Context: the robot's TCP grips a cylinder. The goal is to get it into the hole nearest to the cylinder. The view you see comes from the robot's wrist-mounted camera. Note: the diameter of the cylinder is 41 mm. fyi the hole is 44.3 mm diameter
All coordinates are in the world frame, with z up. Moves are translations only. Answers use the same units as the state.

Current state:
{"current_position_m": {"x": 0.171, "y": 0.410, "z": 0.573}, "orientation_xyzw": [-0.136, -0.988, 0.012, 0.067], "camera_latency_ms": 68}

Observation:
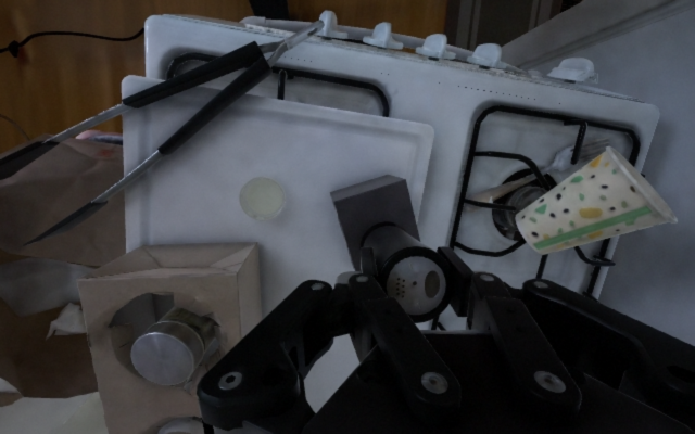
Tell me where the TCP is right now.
{"x": 0.171, "y": 0.410, "z": 0.573}

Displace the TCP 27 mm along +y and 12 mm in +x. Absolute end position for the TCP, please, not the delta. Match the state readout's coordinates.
{"x": 0.183, "y": 0.437, "z": 0.573}
